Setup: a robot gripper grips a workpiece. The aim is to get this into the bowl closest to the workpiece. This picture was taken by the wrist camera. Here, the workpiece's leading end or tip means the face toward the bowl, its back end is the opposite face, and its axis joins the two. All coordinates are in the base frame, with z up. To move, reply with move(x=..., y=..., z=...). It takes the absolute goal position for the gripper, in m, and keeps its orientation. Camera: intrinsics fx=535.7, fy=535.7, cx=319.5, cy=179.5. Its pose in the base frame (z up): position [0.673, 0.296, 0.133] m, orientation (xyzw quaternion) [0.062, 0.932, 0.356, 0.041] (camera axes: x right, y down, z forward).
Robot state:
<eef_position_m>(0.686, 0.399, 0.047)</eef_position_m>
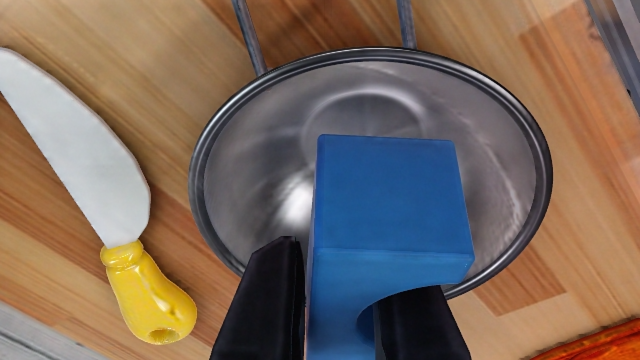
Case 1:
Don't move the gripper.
move(x=0.686, y=0.399, z=0.047)

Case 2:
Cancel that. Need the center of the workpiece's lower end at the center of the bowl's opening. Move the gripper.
move(x=0.687, y=0.405, z=0.041)
